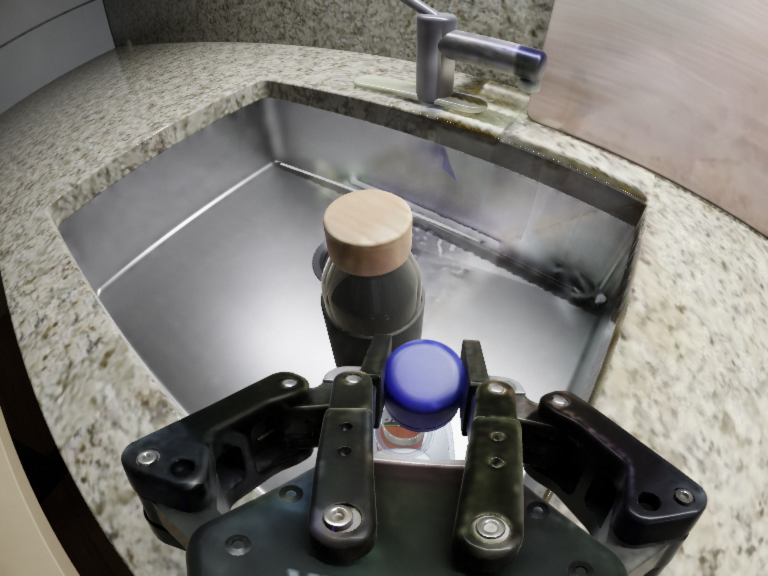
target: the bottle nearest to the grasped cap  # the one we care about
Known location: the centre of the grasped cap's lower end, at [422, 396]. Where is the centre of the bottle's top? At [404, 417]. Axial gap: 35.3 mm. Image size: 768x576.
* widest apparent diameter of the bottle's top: 52 px
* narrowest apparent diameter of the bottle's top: 47 px
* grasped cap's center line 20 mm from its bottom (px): [424, 374]
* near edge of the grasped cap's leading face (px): [418, 432]
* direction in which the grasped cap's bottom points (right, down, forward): [0.05, 0.63, 0.77]
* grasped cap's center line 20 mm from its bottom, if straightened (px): [425, 373]
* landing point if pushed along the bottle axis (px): [417, 425]
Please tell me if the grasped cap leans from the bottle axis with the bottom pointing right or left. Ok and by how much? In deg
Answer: right, 1 deg
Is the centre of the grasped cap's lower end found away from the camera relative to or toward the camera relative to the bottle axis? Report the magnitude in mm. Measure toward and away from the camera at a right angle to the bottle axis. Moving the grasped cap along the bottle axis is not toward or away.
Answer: toward, 3.5 mm
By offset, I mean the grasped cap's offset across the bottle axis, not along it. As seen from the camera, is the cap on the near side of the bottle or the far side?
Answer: near
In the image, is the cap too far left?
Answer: No
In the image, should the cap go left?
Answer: Yes
